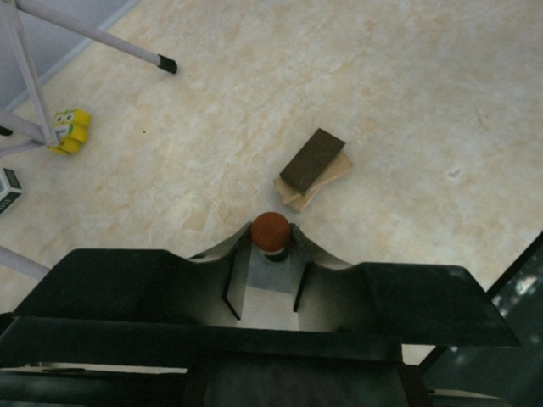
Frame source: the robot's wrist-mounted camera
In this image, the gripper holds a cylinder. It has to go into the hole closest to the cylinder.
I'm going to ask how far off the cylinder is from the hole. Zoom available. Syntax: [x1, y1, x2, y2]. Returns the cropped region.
[230, 200, 330, 300]
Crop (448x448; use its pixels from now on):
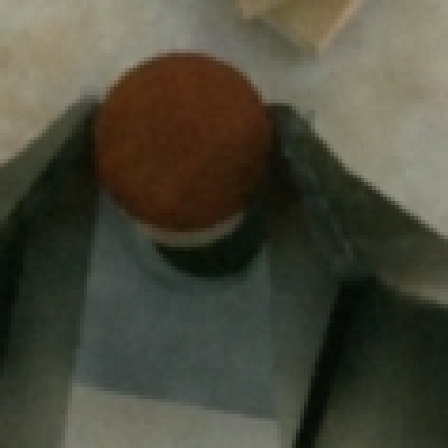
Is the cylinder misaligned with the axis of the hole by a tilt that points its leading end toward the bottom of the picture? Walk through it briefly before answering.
Leading end at (185,169)
20 mm back along its center line: (183,148)
If it were straight, that would be at (164,163)
The difference has a component of 14.5 px toward the top of the picture
At about 5.83 px/mm, that's 14.5 / 5.83 = 2.5 mm
Its tail end leans asin(2.5 / 20) = 7° that way, so its leading end points toward the bottom of the picture
Answer: yes
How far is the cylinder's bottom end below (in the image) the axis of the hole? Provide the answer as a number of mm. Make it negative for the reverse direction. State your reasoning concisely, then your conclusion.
Leading end at (185,169), hole at (196,206)
Gap along the axis ≈ 8.7 mm
Pushed straight in, it lands at (192,172)
Its miss has a component of 34.8 px toward the top of the picture
Scale that way ≈ 4.93 px/mm
Offset = 34.8 / 4.93 = 7.1 mm
Answer: -7.1
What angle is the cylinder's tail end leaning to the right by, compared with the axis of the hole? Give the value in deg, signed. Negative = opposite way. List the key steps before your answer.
Leading end at (185,169)
20 mm back along its center line: (183,148)
If it were straight, that would be at (164,163)
The difference has a component of 18.6 px to the right
At about 5.64 px/mm, that's 18.6 / 5.64 = 3.3 mm
Its tail end leans asin(3.3 / 20) = 9° that way, so its leading end points to the left
Answer: +9
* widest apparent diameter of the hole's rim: 154 px
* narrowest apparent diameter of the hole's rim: 147 px
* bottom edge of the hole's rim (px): (197,285)
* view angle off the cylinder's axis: 10 degrees
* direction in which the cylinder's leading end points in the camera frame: [0.01, 0.37, 0.93]
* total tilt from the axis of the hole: 12 degrees
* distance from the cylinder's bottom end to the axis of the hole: 7.1 mm
